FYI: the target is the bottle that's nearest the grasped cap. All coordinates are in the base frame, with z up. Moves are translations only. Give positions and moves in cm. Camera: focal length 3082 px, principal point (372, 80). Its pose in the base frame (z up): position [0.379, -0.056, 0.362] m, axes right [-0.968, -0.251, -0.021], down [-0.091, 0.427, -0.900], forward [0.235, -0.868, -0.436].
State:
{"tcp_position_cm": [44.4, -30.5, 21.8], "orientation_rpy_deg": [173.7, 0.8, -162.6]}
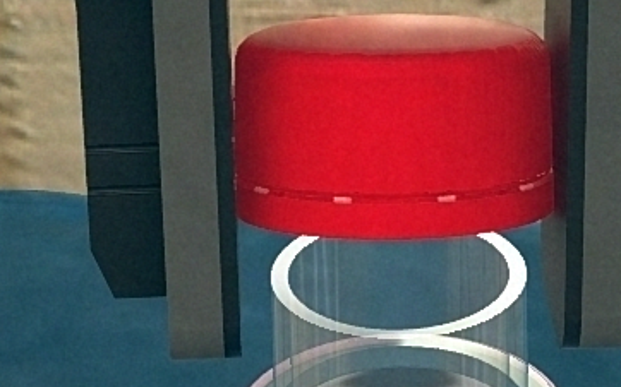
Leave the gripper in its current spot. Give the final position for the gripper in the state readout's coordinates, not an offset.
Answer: [44.4, -30.5, 21.8]

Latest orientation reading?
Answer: [173.7, 0.8, -162.6]
